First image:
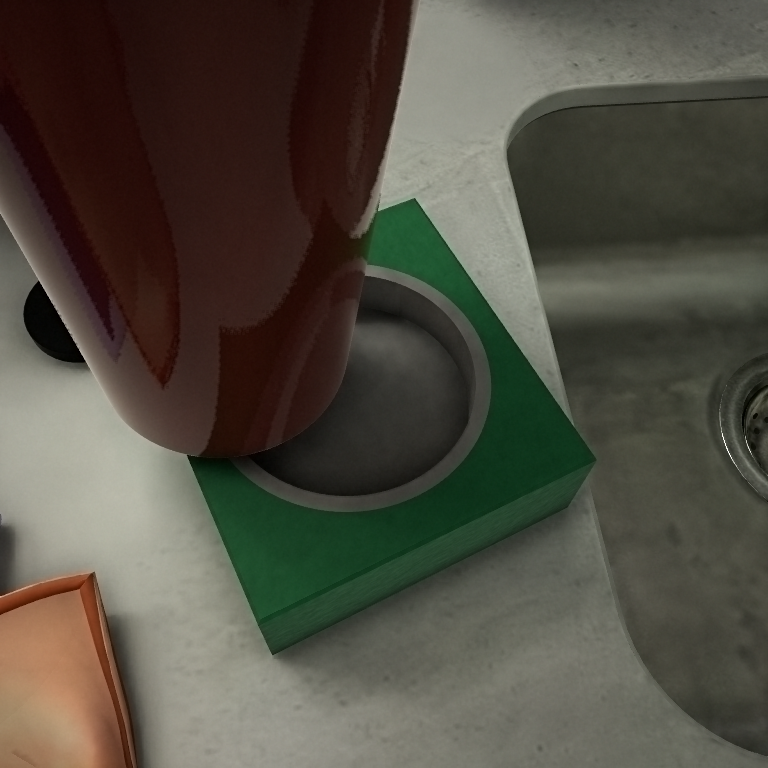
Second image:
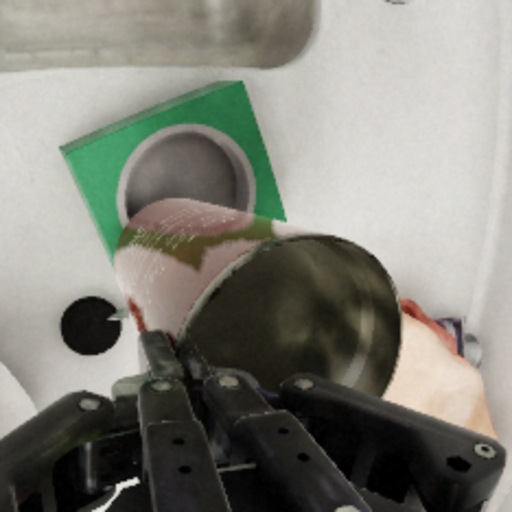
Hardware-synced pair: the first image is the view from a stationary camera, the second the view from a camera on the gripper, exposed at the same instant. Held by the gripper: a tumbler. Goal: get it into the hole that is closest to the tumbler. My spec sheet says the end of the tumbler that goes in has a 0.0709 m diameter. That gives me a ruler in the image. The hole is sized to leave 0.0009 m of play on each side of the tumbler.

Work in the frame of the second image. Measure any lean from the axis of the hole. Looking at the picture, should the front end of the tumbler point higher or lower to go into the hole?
higher
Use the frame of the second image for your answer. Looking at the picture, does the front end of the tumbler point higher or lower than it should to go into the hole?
lower
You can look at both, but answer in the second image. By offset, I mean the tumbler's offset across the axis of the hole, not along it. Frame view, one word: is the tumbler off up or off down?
down
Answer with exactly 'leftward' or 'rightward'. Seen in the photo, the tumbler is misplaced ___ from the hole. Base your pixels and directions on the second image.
leftward
